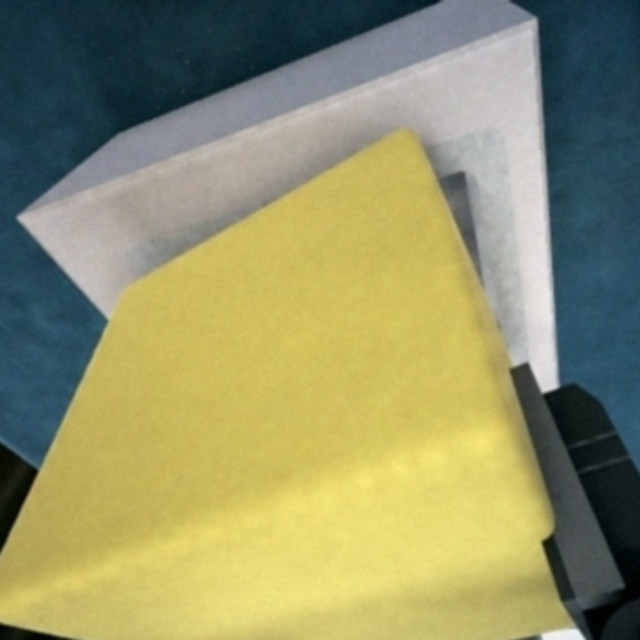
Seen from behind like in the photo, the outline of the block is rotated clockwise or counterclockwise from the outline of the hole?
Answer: counterclockwise
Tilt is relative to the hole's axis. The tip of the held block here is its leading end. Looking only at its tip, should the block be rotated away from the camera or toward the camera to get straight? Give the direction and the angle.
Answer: Away from the camera, 3°
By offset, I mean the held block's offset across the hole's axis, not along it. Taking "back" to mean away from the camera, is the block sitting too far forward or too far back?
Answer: too far forward
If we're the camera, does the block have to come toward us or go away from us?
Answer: away from us
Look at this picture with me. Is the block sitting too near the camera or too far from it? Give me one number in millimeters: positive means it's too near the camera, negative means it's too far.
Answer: +10.0 mm
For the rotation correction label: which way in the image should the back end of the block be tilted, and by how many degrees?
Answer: Left, 5°
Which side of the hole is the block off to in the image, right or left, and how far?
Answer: Left, 5.7 mm
